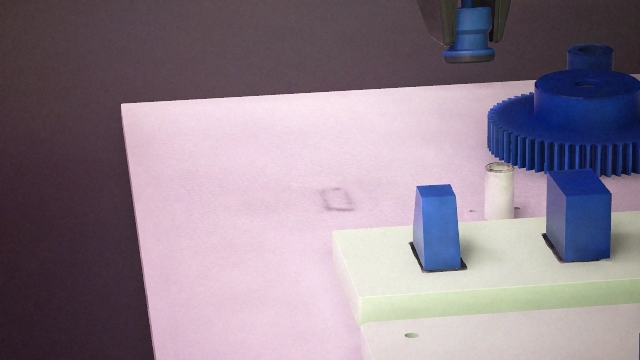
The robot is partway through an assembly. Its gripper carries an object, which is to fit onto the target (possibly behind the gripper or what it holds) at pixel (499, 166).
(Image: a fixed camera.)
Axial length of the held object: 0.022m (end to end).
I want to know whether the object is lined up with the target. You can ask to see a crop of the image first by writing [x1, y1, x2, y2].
[300, 0, 610, 310]
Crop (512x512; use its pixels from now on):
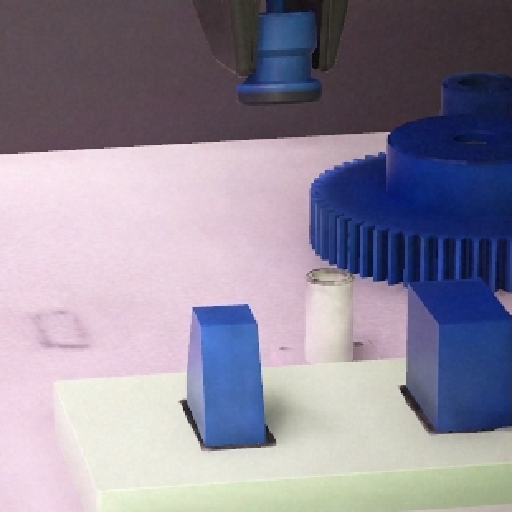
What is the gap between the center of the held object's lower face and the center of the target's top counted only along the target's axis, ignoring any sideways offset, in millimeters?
31
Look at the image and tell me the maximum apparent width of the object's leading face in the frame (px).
86
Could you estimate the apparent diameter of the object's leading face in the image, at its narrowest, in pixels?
4
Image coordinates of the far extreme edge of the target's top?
(329, 267)
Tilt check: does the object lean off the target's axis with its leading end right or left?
Right
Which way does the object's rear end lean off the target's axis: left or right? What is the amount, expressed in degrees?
3 degrees left
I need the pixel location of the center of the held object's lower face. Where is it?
(279, 102)
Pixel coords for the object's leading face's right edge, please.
(323, 100)
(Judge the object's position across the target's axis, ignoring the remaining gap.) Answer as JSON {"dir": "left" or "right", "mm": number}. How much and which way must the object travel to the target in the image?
{"dir": "right", "mm": 9}
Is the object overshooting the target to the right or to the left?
left
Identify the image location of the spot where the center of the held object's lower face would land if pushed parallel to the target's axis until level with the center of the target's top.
(279, 279)
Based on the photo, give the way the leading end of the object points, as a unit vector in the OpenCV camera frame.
[0.05, 0.99, 0.10]
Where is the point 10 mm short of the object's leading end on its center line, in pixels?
(277, 42)
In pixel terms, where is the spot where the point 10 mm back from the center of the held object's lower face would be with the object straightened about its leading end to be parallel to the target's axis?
(279, 44)
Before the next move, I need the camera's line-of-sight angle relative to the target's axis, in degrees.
72
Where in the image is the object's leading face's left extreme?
(236, 104)
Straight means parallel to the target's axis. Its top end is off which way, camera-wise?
Away from the camera.
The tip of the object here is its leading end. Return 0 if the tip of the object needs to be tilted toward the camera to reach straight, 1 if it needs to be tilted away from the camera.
1
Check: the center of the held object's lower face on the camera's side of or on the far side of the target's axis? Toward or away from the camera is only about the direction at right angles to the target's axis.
Camera's side
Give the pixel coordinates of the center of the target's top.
(329, 275)
